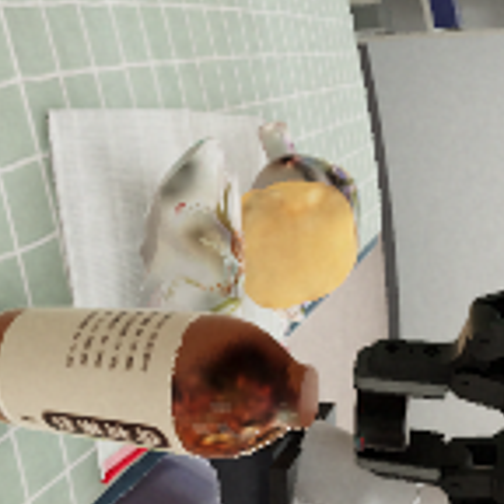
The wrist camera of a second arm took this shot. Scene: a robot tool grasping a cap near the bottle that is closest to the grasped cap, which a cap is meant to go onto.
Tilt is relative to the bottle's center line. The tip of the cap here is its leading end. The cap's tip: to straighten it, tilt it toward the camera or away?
Away, by 6.7°.
